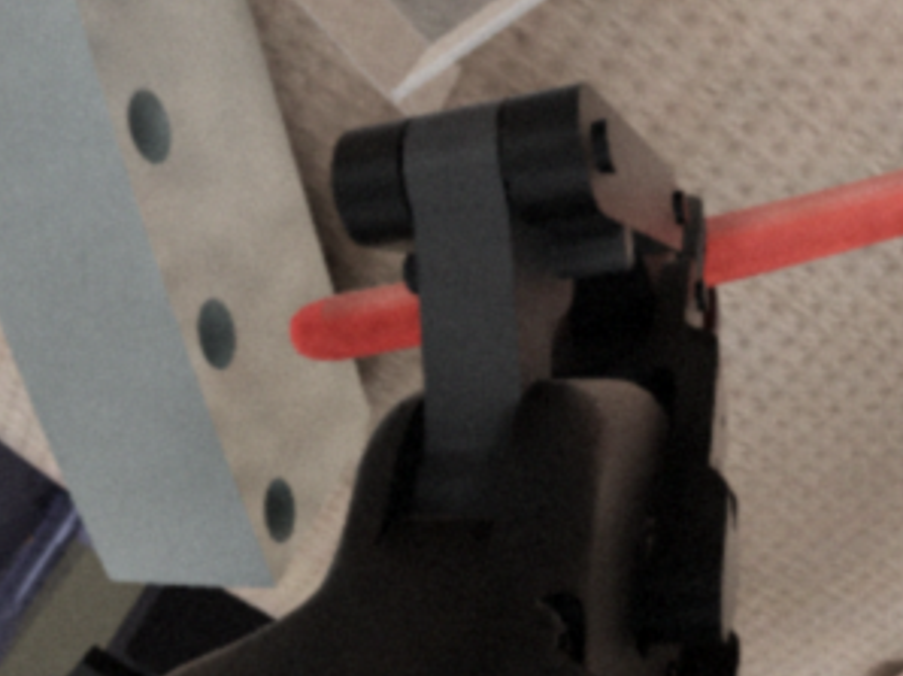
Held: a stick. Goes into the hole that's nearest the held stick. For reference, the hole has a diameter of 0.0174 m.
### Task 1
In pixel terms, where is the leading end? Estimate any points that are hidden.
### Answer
(298, 334)
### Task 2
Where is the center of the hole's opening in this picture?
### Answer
(217, 333)
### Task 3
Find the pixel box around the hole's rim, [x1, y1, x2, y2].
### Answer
[197, 297, 235, 370]
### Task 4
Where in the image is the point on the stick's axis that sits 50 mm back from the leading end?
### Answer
(512, 297)
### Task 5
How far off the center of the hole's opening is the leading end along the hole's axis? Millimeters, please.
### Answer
20 mm
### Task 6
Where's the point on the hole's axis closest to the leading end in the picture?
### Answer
(293, 324)
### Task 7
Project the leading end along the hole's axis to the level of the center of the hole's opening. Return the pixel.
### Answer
(222, 343)
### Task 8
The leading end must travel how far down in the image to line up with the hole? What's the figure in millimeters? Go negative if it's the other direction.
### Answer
-3
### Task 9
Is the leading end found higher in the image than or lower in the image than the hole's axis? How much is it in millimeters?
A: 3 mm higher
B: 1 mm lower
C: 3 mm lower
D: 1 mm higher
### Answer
C
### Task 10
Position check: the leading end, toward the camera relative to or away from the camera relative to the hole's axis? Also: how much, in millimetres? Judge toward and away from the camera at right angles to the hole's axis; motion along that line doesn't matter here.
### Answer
Away, 2 mm
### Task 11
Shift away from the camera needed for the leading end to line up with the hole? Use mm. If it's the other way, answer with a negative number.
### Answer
-2
